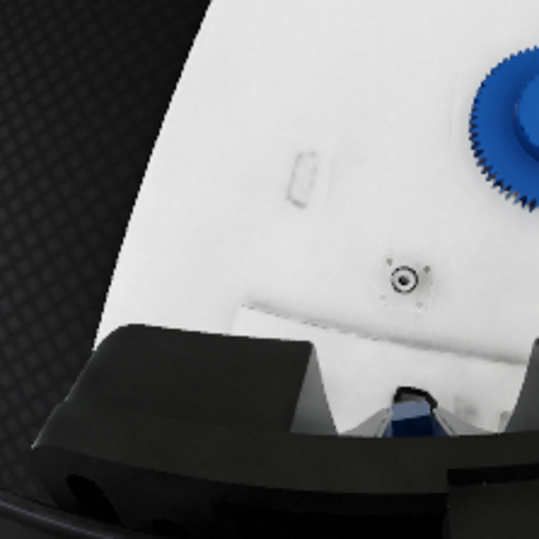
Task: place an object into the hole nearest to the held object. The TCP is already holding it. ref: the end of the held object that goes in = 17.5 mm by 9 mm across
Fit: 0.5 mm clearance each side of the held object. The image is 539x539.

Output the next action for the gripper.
Tilt the object's back end 7 degrees toward the top of the picture, pivoting on its leading end. Roll it 22 degrees clockwise, as seen from its back end. Then guide it straight in.
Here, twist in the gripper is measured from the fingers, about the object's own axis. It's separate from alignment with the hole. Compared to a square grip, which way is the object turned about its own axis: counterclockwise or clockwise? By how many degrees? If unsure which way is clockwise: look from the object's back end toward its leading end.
counterclockwise, 10 degrees
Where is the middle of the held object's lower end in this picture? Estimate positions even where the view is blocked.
(413, 427)
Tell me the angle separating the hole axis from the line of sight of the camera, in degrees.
9 degrees
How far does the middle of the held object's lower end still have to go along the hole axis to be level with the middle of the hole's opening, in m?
Unclear when looking along the axis: probably 0.0000 to 0.0120 m. A look from the side would help.
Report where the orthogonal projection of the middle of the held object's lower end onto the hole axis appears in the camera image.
(412, 427)
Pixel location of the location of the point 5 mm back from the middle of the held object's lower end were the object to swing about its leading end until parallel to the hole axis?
(413, 430)
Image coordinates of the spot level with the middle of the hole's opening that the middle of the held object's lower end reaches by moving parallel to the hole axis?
(412, 423)
